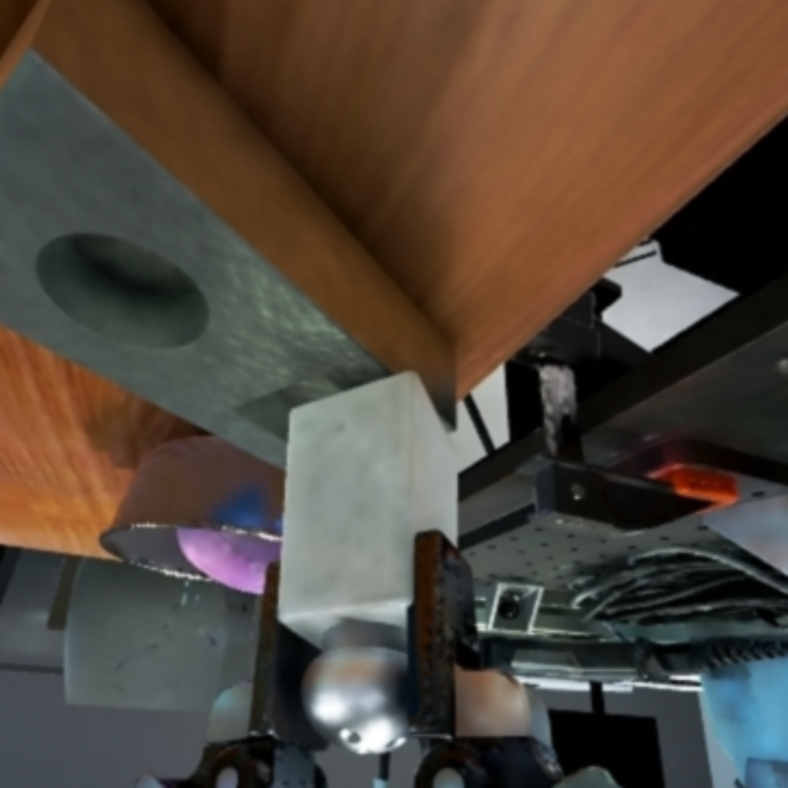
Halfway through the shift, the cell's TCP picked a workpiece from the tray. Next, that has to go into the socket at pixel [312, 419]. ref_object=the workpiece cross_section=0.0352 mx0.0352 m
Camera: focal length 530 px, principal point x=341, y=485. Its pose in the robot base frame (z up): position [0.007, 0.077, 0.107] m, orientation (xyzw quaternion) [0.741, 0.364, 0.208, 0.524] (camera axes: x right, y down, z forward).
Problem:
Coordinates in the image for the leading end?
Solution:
x=376, y=432
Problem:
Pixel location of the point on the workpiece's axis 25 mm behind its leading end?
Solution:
x=373, y=509
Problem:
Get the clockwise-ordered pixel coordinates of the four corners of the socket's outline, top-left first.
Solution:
x=228, y=408, x=319, y=374, x=393, y=429, x=306, y=453
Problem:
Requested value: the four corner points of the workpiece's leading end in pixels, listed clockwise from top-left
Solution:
x=287, y=408, x=415, y=366, x=459, y=455, x=347, y=482
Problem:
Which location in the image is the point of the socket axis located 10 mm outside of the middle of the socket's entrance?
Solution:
x=309, y=448
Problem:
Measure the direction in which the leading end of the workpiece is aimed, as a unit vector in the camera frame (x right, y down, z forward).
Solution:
[0.07, -0.81, 0.59]
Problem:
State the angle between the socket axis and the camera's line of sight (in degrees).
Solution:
62
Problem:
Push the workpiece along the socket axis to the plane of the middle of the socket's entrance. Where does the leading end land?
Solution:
x=378, y=397
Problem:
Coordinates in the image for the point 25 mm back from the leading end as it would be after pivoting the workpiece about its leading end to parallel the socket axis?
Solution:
x=372, y=520
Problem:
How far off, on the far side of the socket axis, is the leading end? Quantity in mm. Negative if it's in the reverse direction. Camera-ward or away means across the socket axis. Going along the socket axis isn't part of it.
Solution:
-16.2
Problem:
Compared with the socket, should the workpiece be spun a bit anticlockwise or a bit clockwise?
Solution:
anticlockwise
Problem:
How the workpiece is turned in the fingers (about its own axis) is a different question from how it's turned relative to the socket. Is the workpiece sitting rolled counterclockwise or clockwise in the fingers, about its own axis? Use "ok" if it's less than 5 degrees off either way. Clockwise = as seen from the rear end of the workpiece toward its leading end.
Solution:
ok
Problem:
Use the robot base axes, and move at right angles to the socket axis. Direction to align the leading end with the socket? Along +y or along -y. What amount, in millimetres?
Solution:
24.8 mm -y
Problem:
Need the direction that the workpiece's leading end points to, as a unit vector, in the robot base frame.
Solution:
[0.19, -0.17, -0.97]
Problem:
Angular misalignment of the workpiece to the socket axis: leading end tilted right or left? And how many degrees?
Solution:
0 degrees
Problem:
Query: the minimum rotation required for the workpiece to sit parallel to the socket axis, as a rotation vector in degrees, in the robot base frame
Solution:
[10, 11, 0]
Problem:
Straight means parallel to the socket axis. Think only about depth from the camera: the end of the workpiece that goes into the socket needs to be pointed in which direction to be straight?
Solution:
Toward the camera
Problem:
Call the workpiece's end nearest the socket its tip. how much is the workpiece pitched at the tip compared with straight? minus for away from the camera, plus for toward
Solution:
-15°
